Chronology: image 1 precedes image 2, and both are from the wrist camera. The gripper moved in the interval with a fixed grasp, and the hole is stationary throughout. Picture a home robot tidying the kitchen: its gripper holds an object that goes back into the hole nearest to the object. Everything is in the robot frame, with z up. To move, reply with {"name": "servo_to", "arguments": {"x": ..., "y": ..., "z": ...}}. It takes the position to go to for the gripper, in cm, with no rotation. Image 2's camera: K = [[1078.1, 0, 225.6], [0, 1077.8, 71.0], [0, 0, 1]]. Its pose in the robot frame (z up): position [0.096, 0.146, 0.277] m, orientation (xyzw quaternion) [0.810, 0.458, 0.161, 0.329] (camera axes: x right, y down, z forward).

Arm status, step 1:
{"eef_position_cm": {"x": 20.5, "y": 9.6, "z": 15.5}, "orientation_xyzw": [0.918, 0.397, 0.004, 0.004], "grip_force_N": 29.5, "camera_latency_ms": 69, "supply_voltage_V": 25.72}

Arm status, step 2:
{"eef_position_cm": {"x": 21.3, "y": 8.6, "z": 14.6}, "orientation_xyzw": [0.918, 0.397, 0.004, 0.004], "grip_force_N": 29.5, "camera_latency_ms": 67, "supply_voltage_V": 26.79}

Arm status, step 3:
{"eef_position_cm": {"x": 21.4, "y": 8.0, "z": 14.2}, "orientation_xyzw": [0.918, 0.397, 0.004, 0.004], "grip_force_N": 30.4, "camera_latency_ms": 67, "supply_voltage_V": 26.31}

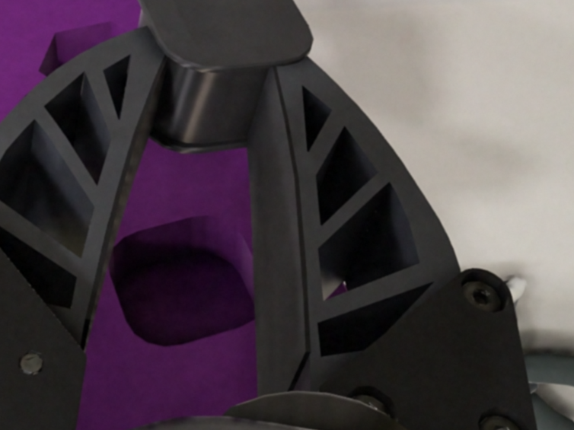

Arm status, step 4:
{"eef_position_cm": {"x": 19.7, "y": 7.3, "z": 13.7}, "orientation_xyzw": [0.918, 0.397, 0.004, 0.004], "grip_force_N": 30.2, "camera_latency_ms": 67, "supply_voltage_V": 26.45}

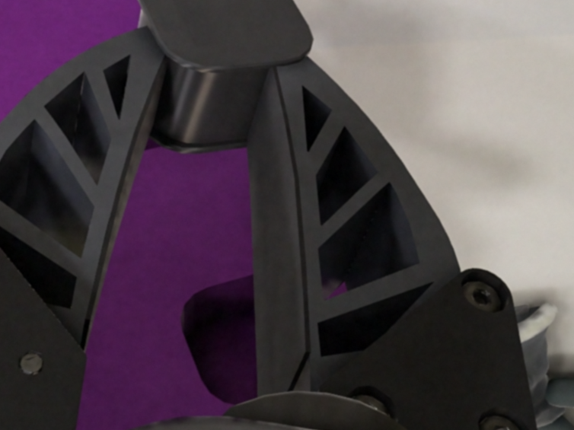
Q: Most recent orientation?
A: [0.918, 0.397, 0.004, 0.004]

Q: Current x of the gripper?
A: 19.7

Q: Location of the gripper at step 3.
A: {"x": 21.4, "y": 8.0, "z": 14.2}

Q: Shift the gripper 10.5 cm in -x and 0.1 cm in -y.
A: {"name": "servo_to", "arguments": {"x": 9.2, "y": 7.2, "z": 13.7}}
